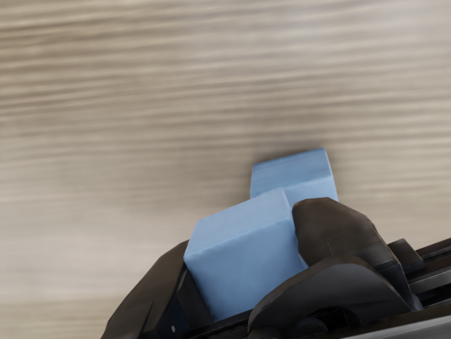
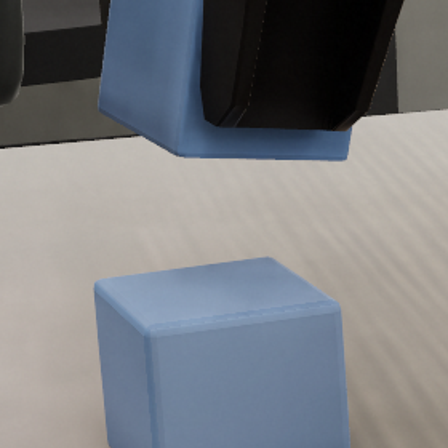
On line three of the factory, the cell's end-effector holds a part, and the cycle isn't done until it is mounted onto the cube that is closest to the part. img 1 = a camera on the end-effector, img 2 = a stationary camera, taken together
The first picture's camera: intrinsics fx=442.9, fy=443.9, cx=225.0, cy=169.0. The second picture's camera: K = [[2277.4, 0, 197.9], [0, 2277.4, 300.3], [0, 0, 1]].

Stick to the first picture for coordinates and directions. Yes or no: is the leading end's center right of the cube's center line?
no
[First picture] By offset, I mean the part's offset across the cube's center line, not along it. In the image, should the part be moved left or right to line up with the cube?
Right
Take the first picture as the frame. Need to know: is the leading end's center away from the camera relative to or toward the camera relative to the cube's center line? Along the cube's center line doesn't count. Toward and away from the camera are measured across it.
toward
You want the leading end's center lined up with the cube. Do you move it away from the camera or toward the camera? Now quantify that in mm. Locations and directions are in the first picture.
3.9 mm away
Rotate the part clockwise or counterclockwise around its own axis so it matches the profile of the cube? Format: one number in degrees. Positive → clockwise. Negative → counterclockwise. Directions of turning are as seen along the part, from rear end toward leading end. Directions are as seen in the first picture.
9.0
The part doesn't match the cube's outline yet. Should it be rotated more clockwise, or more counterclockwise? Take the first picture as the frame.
It should be rotated more clockwise.
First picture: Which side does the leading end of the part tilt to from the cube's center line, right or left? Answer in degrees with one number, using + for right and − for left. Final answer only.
-1.5
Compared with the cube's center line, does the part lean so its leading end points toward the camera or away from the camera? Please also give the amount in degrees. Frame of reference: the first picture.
10.6° away
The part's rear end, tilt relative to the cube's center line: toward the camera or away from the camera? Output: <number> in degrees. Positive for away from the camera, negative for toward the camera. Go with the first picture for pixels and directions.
-10.6
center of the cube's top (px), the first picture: [299, 221]
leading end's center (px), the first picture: [255, 243]
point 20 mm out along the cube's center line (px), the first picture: [303, 253]
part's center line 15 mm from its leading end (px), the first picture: [255, 264]
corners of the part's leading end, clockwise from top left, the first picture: [194, 221], [281, 185], [316, 265], [231, 297]
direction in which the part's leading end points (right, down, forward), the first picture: [0.07, -0.23, 0.97]
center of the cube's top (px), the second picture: [212, 288]
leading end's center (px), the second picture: [220, 135]
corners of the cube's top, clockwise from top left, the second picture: [90, 277], [274, 253], [342, 299], [144, 327]
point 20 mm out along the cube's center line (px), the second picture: [205, 153]
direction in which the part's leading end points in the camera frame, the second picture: [-0.13, 0.95, 0.27]
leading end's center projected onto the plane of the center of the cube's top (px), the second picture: [227, 260]
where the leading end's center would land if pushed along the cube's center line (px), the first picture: [256, 213]
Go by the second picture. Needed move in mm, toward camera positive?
15.2 mm
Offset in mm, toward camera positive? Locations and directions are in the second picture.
-15.2 mm
